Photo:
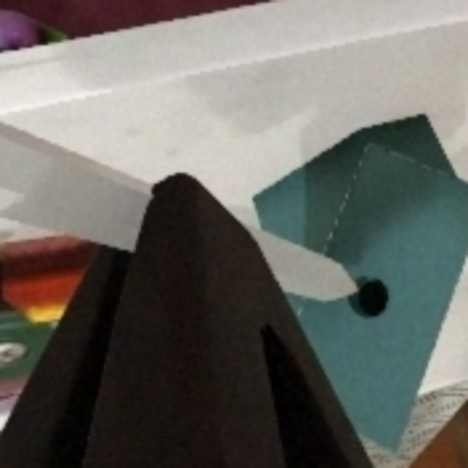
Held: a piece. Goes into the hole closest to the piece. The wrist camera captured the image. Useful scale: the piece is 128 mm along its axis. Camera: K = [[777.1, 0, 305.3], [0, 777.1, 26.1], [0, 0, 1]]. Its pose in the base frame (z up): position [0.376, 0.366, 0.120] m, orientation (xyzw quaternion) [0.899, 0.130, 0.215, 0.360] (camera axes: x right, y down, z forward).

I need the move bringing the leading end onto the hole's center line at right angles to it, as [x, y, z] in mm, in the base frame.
[1.5, 0.5, 1.7]
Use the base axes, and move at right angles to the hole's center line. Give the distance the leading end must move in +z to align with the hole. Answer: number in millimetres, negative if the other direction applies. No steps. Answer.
1.7
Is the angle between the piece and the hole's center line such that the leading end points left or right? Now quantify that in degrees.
11 deg right
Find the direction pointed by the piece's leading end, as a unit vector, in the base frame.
[0.73, -0.65, -0.19]
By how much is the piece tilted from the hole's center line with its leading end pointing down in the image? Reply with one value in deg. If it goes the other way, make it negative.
4
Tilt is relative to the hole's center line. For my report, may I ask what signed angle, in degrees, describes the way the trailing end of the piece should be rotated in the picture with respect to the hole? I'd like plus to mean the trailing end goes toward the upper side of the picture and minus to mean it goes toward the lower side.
-4°
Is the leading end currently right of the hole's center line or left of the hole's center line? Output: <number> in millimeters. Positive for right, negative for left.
-2.1
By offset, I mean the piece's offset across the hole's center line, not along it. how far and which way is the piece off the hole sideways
2.1 mm left
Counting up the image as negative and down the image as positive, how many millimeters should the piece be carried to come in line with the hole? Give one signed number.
+1.2 mm
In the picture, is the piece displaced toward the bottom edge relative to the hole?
No
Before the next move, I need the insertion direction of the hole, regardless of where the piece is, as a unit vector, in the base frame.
[0.60, -0.73, -0.32]
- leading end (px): (354, 288)
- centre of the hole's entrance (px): (368, 296)
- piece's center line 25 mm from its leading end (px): (304, 272)
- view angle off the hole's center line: 4 deg
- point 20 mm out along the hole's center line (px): (358, 293)
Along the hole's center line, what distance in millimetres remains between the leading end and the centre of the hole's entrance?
Hard to tell when looking along the axis: probably 0 to 7 mm. A look from the side would help.
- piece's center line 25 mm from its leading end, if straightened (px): (337, 283)
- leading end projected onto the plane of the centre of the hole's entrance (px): (355, 289)
